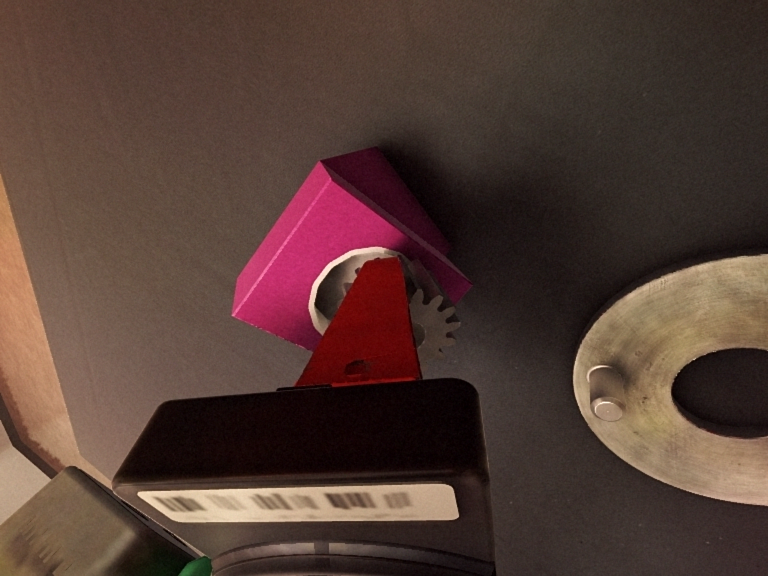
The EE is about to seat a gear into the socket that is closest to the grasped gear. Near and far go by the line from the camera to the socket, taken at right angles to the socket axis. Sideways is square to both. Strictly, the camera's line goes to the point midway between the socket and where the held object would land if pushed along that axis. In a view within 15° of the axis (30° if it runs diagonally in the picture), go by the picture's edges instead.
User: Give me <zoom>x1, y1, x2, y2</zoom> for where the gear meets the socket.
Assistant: <zoom>300, 210, 510, 420</zoom>
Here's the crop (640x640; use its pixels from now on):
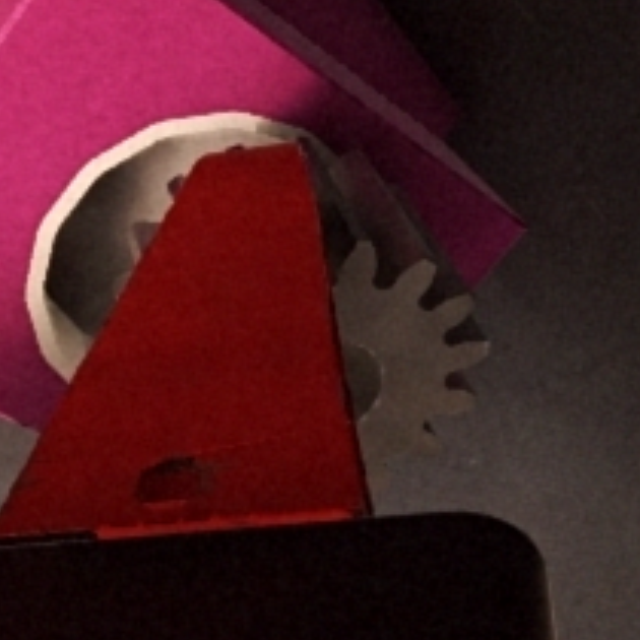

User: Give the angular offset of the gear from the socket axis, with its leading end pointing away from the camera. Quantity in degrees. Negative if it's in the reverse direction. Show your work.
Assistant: If it were straight, the gear would be seen about 35° from end-on
It's seen about 39° from end-on
Its tail end leans 39 - 35 = 4° away from the camera, so its leading end points toward the camera
Answer: -4

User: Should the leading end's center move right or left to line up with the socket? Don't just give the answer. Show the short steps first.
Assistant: Leading end at (268, 271), socket at (208, 279)
Gap along the axis ≈ 4.6 mm
Pushed straight in, it lands at (258, 255)
Its miss has a component of 55.7 px right
Scale that way ≈ 7.16 px/mm
Offset = 55.7 / 7.16 = 7.8 mm
Answer: left
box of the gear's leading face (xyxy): [115, 134, 413, 389]
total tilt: 5°
